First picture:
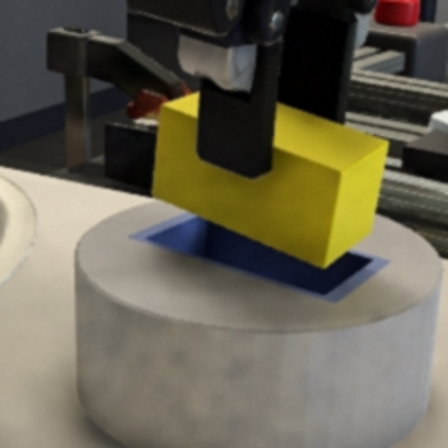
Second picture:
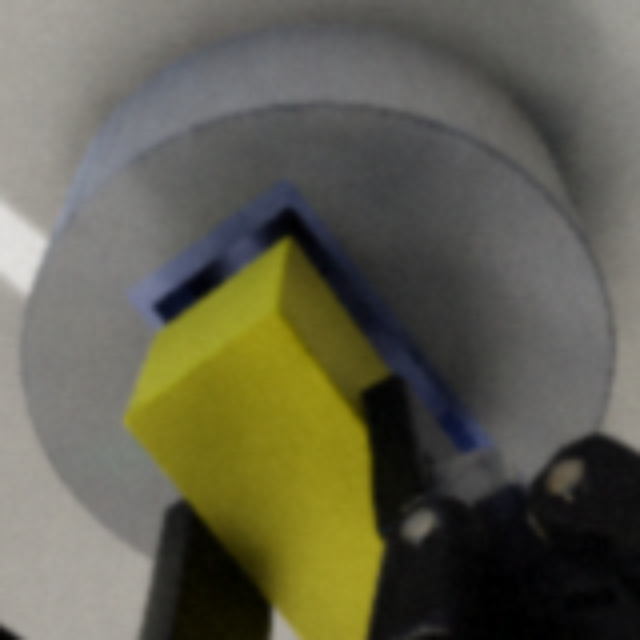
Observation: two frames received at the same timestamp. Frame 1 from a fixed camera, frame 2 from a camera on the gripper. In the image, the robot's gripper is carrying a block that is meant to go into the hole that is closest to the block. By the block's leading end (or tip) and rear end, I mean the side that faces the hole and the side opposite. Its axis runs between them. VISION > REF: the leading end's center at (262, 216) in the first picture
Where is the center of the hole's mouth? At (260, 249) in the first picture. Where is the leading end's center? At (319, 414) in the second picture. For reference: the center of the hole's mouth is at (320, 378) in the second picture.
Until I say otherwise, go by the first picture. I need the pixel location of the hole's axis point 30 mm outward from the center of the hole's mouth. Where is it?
(265, 151)
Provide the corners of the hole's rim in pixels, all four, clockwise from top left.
(142, 238), (208, 211), (379, 261), (322, 295)
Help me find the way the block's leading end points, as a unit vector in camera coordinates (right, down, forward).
[-0.12, 0.90, 0.43]
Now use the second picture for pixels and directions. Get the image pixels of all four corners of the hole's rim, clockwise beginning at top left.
(143, 298), (293, 206), (485, 453), (344, 529)
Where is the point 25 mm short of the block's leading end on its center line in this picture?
(318, 498)
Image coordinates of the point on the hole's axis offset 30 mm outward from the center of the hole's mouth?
(322, 489)
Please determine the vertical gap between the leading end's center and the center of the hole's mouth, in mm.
10.4 mm
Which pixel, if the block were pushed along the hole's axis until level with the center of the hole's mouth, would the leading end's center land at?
(319, 379)
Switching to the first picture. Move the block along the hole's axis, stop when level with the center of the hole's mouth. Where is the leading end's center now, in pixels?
(261, 249)
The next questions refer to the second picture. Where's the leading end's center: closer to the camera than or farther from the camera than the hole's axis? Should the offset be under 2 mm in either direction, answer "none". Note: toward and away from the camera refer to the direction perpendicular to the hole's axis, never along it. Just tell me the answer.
none
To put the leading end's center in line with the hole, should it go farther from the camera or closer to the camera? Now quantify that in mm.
closer, 0.1 mm
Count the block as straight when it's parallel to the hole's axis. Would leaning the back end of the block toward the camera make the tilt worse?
Yes
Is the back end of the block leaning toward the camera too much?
Yes
